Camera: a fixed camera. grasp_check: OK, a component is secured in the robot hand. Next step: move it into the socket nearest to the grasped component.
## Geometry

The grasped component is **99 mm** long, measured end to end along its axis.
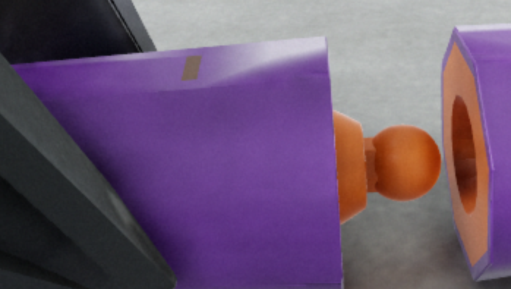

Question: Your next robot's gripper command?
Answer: Tilt the component's rear end 2.5° toward the bottom of the picture and 2.4° nearer to the camera, pivoting on its leading end. Then push it straight in.
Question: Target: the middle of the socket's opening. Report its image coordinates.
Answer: (464, 155)
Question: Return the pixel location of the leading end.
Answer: (440, 160)
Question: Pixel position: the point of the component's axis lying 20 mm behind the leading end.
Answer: (299, 169)
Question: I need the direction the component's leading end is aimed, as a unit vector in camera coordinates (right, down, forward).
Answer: [0.99, -0.06, 0.10]
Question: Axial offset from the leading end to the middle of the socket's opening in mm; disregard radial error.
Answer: 3.4 mm
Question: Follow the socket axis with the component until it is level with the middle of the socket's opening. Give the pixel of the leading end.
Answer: (464, 157)
